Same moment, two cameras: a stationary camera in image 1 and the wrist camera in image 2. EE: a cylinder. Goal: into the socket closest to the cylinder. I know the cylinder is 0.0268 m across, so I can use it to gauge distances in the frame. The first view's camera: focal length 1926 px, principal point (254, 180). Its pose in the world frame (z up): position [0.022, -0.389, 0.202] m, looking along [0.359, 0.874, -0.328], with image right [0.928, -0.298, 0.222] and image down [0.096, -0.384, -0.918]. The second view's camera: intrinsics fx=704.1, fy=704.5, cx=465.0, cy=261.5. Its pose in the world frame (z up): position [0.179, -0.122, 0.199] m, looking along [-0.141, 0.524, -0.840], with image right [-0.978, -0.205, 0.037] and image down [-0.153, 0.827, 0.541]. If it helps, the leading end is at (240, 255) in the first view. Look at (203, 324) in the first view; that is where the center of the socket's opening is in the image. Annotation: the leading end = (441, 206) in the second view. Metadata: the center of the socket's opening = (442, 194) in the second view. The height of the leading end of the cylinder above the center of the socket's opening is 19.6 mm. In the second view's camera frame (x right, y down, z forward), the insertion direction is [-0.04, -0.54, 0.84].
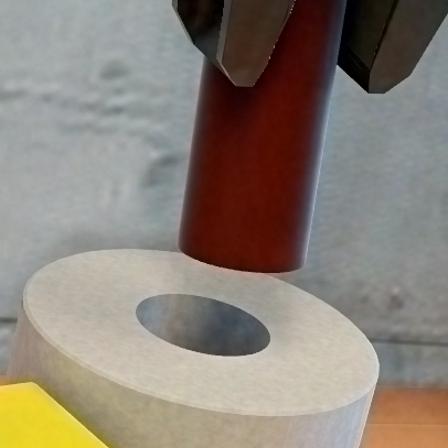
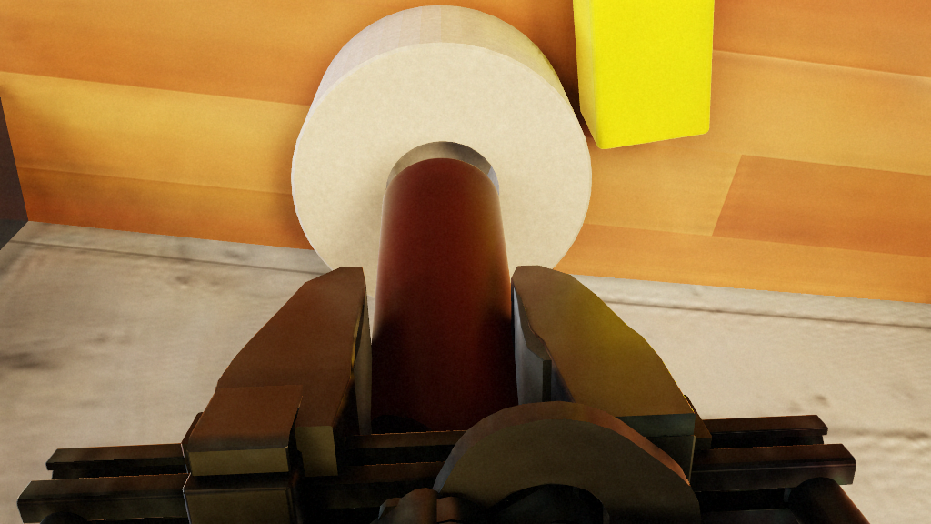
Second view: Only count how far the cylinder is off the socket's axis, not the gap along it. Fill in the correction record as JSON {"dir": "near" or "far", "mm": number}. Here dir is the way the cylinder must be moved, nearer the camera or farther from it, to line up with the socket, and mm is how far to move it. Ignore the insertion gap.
{"dir": "far", "mm": 7.0}
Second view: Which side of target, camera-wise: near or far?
Near.
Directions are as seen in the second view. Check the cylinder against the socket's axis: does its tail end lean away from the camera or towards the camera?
Away
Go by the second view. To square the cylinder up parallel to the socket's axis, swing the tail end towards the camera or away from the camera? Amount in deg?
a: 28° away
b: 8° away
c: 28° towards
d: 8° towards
d
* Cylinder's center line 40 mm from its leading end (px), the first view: (269, 66)
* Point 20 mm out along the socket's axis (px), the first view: (223, 239)
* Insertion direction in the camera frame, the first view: [-0.22, 0.92, 0.33]
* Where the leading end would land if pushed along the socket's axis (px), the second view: (440, 169)
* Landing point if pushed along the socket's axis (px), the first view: (220, 339)
